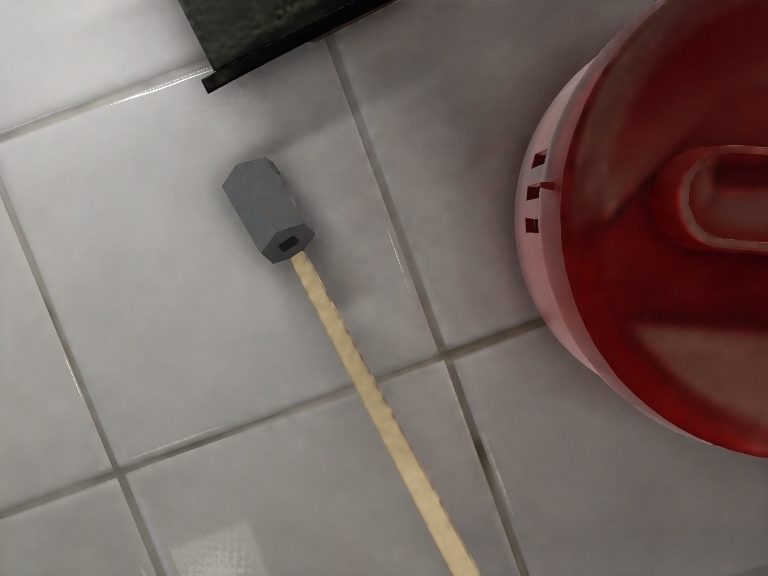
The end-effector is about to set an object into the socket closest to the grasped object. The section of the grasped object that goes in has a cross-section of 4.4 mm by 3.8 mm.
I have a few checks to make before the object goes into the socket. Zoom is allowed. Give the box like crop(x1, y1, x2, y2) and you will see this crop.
crop(220, 200, 380, 360)
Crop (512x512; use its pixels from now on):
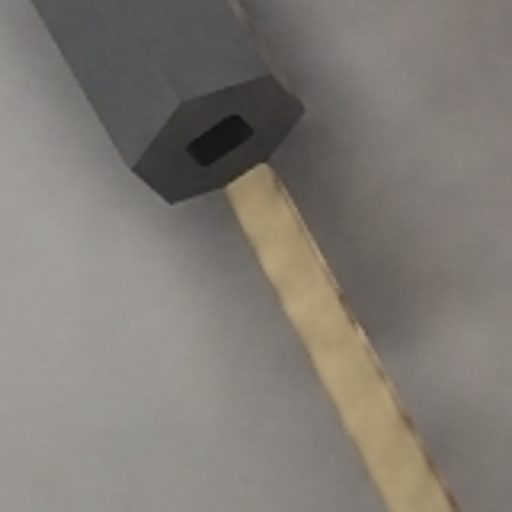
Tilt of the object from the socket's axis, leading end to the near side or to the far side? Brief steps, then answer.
If it were straight, the object would be seen about 60° from end-on
It's seen about 45° from end-on
Its rear end leans 60 - 45 = 15° to the near side, so its leading end points to the far side
Final answer: Far side
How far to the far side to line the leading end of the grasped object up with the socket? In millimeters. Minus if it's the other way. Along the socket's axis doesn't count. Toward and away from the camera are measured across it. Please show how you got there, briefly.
Leading end at (253, 187), socket at (219, 140)
Gap along the axis ≈ 6.9 mm
Pushed straight in, it lands at (217, 128)
Its miss has a component of 11.8 px to the near side
Scale that way ≈ 6.15 px/mm
Offset = 11.8 / 6.15 = 1.9 mm
Final answer: 1.9
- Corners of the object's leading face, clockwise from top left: (221, 189), (264, 160), (285, 185), (242, 214)
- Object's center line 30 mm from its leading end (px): (382, 430)
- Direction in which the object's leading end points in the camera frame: [-0.40, -0.65, 0.65]
